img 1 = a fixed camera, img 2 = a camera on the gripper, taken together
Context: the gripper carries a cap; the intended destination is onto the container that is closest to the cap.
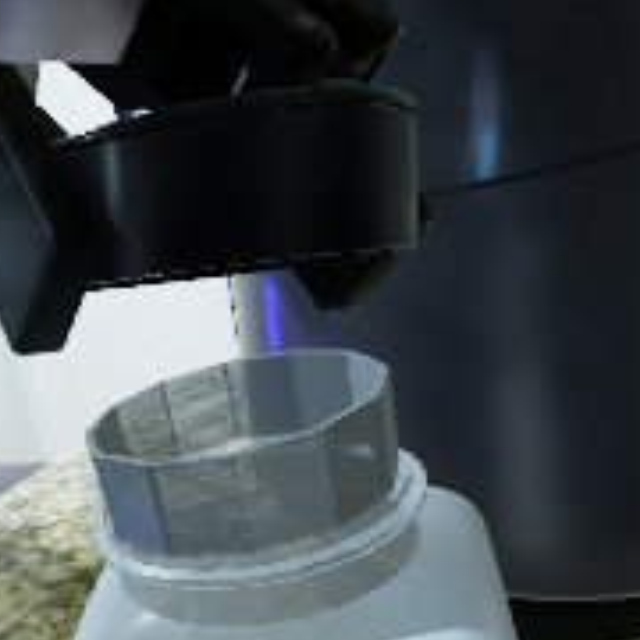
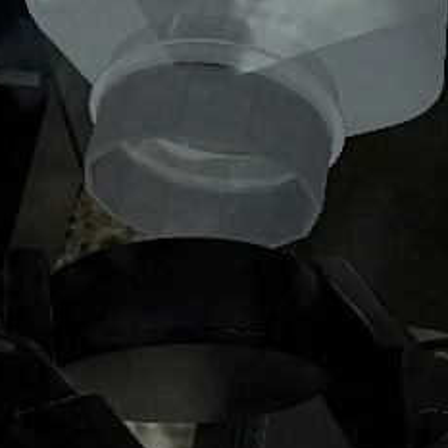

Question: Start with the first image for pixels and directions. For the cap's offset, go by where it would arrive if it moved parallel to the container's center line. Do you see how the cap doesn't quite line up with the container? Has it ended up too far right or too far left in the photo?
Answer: It's ended up too far right.
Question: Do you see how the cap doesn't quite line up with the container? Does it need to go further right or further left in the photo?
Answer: It needs to go further left.
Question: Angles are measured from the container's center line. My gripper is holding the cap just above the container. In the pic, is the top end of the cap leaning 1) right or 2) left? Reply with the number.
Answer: 1
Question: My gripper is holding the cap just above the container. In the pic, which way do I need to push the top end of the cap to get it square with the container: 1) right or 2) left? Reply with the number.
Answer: 2
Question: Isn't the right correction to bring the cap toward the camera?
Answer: No
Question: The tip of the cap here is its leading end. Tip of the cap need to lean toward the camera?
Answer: No
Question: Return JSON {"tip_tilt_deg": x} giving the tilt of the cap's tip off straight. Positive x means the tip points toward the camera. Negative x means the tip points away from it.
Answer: {"tip_tilt_deg": 11}
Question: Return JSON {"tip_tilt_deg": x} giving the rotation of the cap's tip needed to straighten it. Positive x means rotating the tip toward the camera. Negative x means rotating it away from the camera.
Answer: {"tip_tilt_deg": -11}
